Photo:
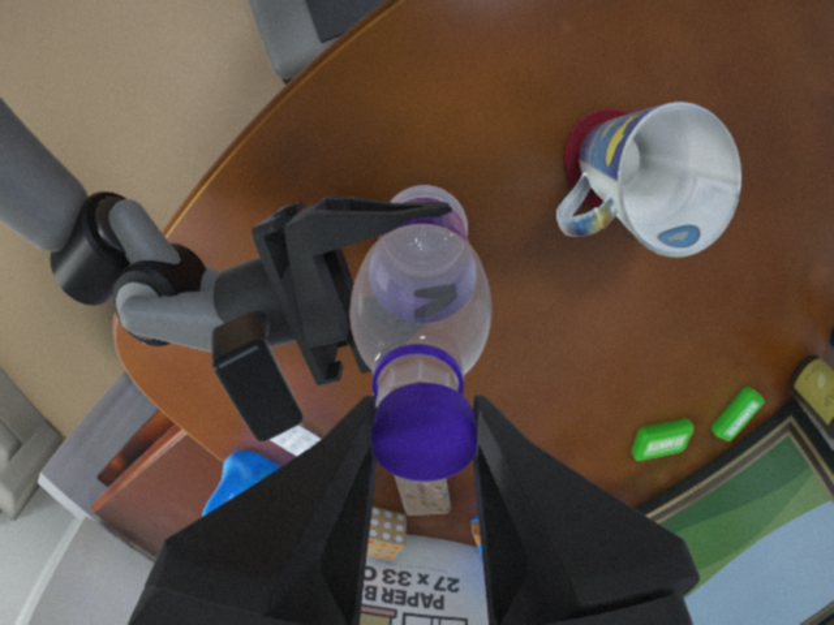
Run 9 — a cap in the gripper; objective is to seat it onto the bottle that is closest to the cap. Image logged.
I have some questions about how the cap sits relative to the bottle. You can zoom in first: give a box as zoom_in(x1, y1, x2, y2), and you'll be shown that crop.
zoom_in(320, 340, 500, 520)
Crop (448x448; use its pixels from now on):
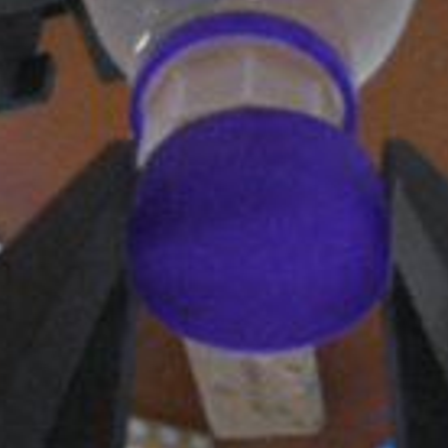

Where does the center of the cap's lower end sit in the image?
[258, 205]

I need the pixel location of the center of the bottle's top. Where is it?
[240, 174]

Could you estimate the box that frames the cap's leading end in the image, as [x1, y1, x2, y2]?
[133, 105, 383, 290]

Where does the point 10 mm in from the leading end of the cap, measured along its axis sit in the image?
[258, 264]

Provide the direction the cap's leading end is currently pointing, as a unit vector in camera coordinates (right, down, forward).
[0.01, -0.43, 0.90]

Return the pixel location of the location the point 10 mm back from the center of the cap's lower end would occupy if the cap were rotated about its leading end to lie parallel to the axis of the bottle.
[257, 267]

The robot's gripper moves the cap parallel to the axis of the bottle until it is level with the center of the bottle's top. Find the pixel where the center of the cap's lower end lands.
[259, 191]

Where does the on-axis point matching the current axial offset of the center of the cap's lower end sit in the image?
[240, 188]

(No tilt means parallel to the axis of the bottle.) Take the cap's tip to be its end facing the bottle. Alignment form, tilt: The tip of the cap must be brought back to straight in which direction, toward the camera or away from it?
The tip must be brought back 2° toward the camera.

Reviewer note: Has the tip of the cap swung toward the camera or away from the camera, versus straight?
The tip has swung 2° away from the camera.

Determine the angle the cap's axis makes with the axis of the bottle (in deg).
3°
